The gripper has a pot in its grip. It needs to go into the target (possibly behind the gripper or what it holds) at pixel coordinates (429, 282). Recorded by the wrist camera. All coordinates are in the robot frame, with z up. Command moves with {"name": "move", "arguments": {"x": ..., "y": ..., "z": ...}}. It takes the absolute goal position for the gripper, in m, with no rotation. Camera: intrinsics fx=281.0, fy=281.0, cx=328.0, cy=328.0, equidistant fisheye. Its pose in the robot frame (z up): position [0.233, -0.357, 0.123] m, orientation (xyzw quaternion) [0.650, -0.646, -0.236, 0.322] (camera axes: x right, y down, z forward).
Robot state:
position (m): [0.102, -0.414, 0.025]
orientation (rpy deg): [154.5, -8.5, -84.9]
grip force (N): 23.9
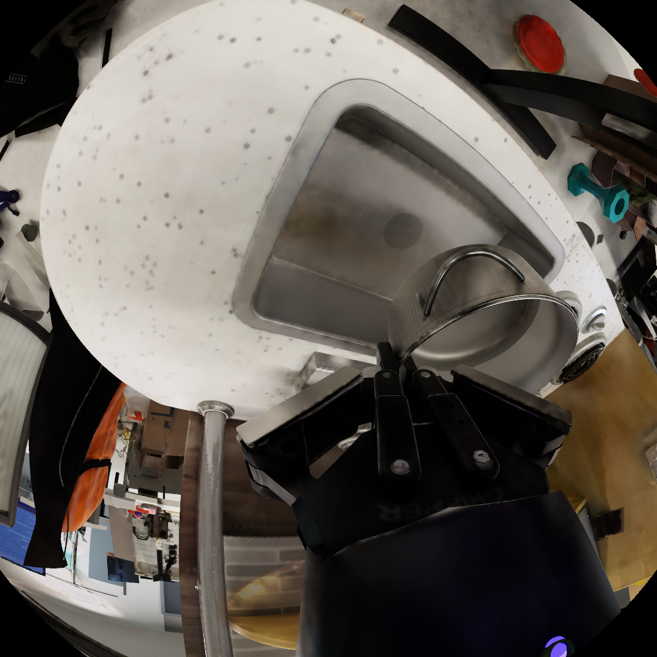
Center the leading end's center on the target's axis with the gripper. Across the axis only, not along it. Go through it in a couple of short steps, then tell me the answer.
Now at [0.102, -0.414, 0.025]
Move by [0.008, 0.024, 0.000]
x: 0.102 + 0.008 = 0.110
y: -0.414 + 0.024 = -0.390
z: 0.025 + 0.000 = 0.025
Answer: {"name": "move", "arguments": {"x": 0.110, "y": -0.390, "z": 0.025}}
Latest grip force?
23.9 N
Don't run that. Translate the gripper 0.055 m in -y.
{"name": "move", "arguments": {"x": 0.102, "y": -0.469, "z": 0.025}}
